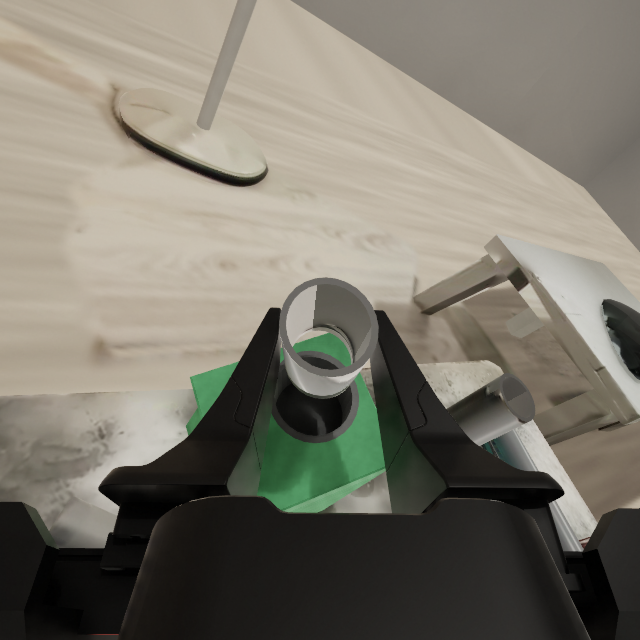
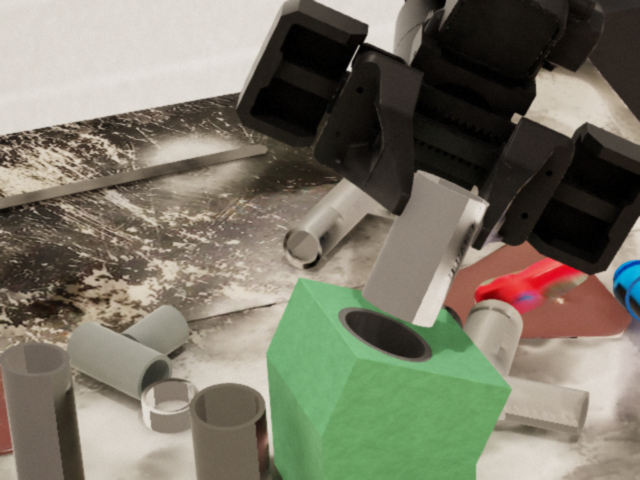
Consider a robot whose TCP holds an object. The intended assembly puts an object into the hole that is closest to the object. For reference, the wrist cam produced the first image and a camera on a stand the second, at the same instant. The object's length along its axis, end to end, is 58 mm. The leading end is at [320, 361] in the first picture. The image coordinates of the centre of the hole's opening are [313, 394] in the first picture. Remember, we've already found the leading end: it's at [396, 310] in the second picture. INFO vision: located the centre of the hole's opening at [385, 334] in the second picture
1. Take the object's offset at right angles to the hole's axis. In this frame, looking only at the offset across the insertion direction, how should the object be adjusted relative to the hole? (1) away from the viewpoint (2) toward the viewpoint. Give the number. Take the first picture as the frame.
2
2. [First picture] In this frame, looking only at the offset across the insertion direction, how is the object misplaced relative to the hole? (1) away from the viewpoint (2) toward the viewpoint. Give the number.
1
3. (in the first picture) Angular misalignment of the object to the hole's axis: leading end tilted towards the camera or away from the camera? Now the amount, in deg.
Away, 10 degrees
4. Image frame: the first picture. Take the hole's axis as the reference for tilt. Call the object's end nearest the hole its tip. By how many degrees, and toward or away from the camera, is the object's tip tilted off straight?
10 degrees, away from the camera.
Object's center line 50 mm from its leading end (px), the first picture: [327, 331]
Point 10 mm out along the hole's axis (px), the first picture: [314, 388]
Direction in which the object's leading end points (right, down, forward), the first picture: [-0.05, 0.30, 0.95]
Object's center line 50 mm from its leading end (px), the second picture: [445, 204]
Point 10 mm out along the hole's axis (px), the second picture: [394, 314]
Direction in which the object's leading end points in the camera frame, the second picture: [-0.41, 0.90, 0.15]
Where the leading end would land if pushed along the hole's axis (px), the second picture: [382, 342]
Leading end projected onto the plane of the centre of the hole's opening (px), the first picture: [317, 373]
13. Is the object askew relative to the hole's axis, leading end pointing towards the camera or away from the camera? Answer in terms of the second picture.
Towards
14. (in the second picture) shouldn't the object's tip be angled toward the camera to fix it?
no
